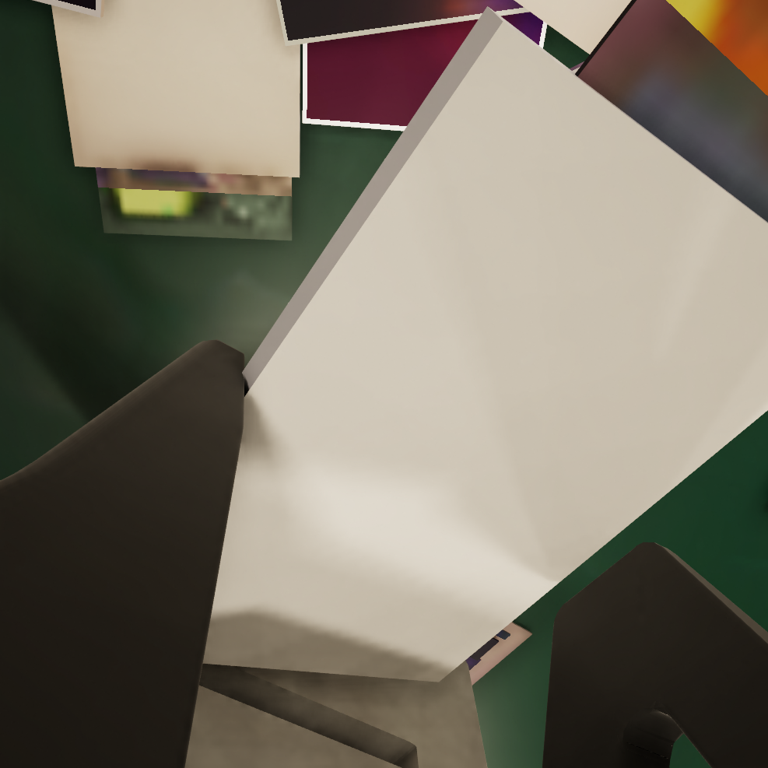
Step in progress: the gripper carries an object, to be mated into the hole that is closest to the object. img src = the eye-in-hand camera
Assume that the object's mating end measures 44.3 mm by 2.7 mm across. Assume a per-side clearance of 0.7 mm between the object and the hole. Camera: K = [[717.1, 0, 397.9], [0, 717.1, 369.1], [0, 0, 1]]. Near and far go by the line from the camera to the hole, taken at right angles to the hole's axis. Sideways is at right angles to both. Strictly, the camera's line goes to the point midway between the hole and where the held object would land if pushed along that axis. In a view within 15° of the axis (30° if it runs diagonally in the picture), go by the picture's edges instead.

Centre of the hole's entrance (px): (271, 698)
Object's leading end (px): (279, 658)
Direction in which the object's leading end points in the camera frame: [-0.57, 0.68, 0.46]
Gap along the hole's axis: 11 mm
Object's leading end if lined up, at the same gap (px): (322, 646)
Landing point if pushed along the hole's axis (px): (226, 713)
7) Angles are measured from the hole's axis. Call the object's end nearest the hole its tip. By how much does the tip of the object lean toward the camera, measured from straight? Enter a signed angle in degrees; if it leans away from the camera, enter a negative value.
-8°
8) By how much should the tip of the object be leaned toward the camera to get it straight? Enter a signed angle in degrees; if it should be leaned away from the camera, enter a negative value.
8°
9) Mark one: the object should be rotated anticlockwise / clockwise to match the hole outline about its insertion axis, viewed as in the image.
clockwise
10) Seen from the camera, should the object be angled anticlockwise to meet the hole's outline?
No
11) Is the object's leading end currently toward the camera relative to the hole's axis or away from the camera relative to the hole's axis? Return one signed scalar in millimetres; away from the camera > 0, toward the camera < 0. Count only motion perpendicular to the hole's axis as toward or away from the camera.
-7
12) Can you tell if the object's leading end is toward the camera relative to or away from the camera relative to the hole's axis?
Toward
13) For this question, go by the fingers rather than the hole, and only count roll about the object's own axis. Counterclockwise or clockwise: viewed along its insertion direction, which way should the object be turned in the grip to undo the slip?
It should be turned clockwise in the grip.
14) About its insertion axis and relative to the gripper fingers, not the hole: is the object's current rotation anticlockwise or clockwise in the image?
anticlockwise
